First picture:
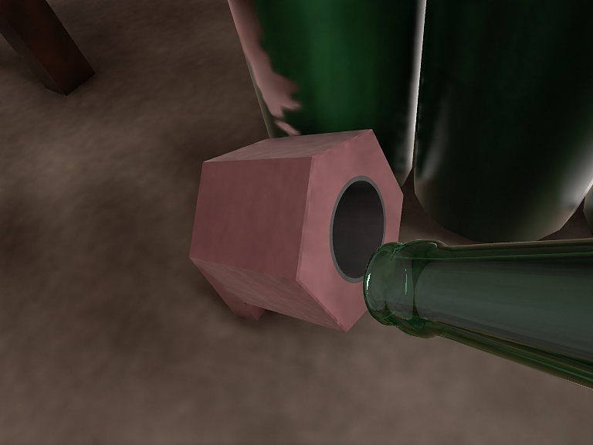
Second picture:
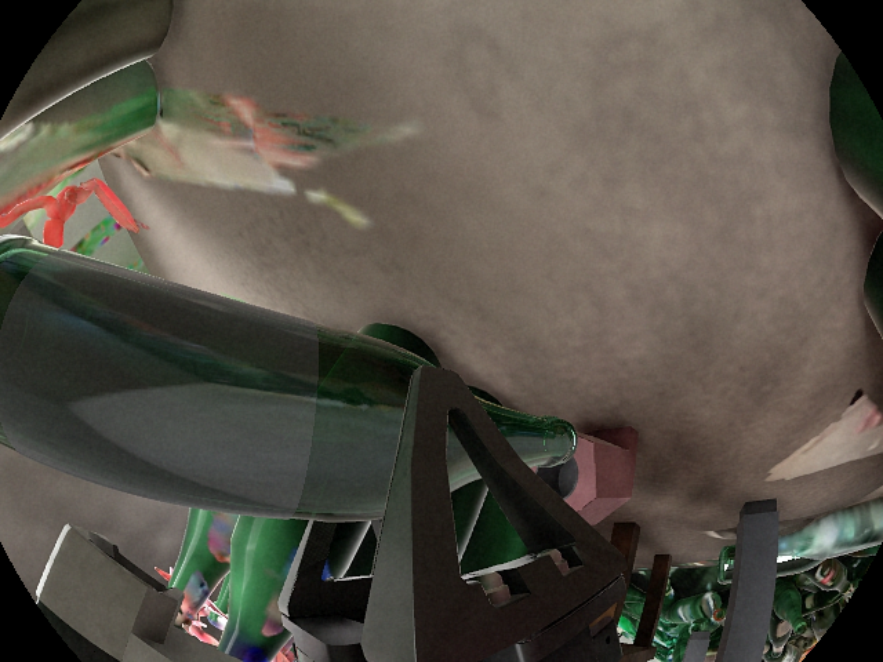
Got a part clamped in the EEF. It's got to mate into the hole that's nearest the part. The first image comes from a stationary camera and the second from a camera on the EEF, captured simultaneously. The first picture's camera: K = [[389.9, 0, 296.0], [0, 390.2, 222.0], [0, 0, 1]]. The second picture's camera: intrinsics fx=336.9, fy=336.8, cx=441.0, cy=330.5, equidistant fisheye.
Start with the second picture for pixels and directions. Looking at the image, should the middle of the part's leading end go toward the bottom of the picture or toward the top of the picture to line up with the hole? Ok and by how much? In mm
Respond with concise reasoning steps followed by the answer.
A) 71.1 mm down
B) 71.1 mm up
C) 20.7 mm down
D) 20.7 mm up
Leading end at (560,441), hole at (555,476)
Gap along the axis ≈ 3.6 mm
Pushed straight in, it lands at (563,442)
Its miss has a component of 34.8 px toward the top of the picture
Scale that way ≈ 1.68 px/mm
Offset = 34.8 / 1.68 = 20.7 mm
Answer: C
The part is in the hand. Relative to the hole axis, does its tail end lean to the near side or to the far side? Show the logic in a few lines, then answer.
Leading end at (560,441)
50 mm back along its center line: (502,440)
If it were straight, that would be at (499,426)
The difference has a component of 5.1 px to the near side
At about 1.38 px/mm, that's 5.1 / 1.38 = 3.7 mm
Its tail end leans asin(3.7 / 50) = 4° that way, so its leading end points to the far side
Answer: near side
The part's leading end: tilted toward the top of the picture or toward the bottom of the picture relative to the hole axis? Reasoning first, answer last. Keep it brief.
Leading end at (560,441)
50 mm back along its center line: (502,440)
If it were straight, that would be at (499,426)
The difference has a component of 13.3 px toward the bottom of the picture
At about 2.05 px/mm, that's 13.3 / 2.05 = 6.5 mm
Its tail end leans asin(6.5 / 50) = 7° that way, so its leading end points toward the top of the picture
Answer: up
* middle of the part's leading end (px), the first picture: (385,282)
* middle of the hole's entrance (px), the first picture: (360,229)
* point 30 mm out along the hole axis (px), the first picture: (462,239)
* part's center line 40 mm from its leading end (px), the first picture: (520,302)
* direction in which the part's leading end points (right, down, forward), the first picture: [-0.67, -0.01, 0.74]
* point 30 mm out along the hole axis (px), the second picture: (521,472)
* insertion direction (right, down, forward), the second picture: [0.82, 0.36, 0.45]
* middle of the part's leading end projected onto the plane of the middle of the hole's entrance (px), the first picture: (375,280)
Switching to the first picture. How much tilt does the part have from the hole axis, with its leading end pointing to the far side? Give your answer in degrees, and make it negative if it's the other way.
+8
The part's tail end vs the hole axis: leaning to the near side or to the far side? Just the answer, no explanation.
near side
